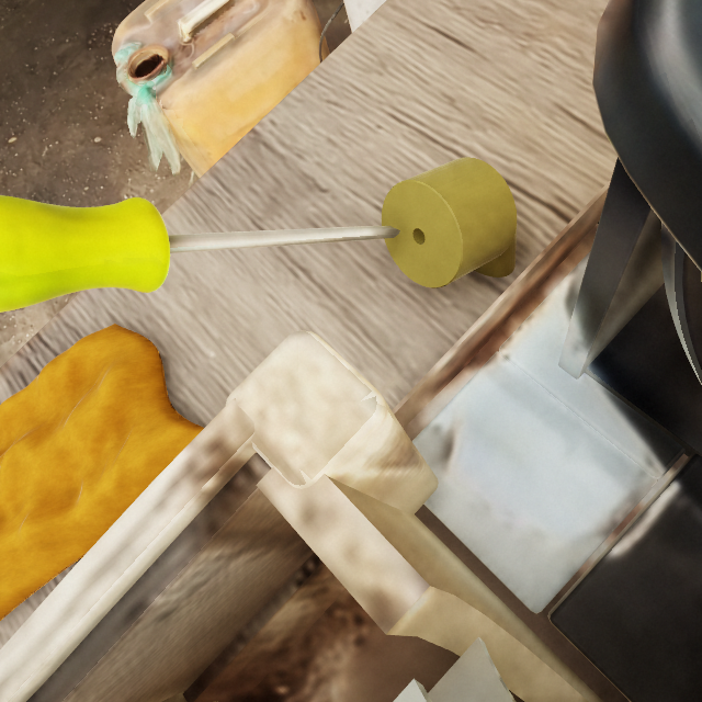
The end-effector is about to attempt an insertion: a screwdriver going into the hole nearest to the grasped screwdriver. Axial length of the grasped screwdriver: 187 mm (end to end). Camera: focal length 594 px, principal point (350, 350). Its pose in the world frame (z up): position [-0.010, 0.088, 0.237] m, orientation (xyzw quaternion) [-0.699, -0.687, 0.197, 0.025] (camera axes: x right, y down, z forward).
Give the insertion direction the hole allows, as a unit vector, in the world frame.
[-0.58, 0.64, -0.51]

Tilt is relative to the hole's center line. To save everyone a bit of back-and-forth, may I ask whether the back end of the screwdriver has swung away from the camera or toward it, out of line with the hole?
Toward

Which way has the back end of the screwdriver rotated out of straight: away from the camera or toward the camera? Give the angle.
Toward the camera, 11°

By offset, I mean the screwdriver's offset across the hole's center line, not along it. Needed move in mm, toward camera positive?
7.9 mm

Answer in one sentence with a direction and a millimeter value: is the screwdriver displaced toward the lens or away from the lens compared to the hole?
It is displaced 7.9 mm away from the lens.

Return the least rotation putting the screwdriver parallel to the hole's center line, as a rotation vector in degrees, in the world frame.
[11, 13, 4]

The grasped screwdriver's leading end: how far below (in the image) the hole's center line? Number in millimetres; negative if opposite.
-4.8

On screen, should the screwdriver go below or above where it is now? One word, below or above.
below

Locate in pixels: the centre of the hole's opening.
(418, 236)

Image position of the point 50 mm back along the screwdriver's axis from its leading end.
(294, 236)

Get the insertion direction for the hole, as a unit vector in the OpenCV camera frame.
[0.76, -0.43, 0.49]

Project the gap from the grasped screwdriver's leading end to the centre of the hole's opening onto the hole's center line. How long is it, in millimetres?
1.2 mm

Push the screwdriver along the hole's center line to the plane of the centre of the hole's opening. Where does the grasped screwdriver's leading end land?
(401, 230)

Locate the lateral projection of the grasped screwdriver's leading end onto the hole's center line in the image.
(416, 237)

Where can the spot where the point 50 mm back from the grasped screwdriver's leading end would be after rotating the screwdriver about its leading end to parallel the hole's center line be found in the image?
(292, 280)
